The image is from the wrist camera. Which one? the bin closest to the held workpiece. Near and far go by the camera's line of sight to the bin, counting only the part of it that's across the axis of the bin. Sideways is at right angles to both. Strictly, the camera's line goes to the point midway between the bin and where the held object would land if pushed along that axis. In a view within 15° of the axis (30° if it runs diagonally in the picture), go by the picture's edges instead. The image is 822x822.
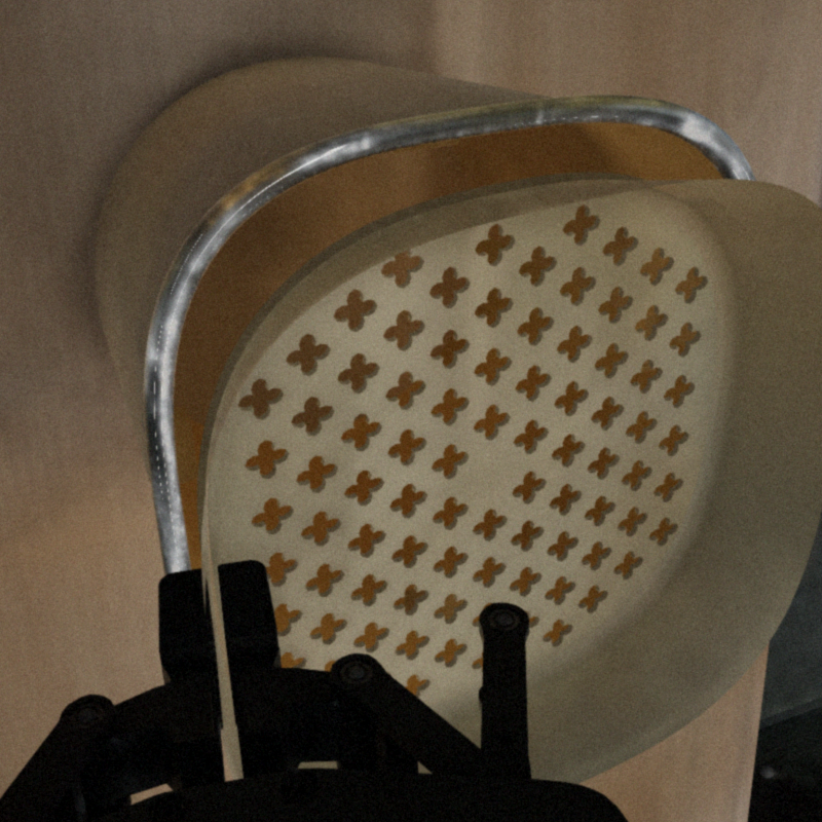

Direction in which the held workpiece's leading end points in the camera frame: [-0.40, -0.40, 0.82]
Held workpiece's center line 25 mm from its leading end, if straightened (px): (550, 537)
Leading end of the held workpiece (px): (486, 472)
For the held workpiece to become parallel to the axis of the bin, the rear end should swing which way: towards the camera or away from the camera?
Towards
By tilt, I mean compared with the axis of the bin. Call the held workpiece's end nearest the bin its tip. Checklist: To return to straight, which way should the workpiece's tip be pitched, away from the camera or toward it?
The tip should be pitched 5.2° away from the camera.
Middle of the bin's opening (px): (492, 449)
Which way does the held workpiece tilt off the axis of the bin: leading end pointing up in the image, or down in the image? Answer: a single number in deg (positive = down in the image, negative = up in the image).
-0.1
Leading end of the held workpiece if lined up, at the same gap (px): (514, 470)
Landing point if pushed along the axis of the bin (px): (465, 450)
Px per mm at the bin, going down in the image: 4.7
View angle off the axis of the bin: 40.1°
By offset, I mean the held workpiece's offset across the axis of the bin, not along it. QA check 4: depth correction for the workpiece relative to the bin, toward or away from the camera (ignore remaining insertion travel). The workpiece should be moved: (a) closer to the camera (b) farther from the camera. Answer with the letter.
b
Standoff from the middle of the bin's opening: 9.5 mm
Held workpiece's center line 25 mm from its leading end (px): (556, 543)
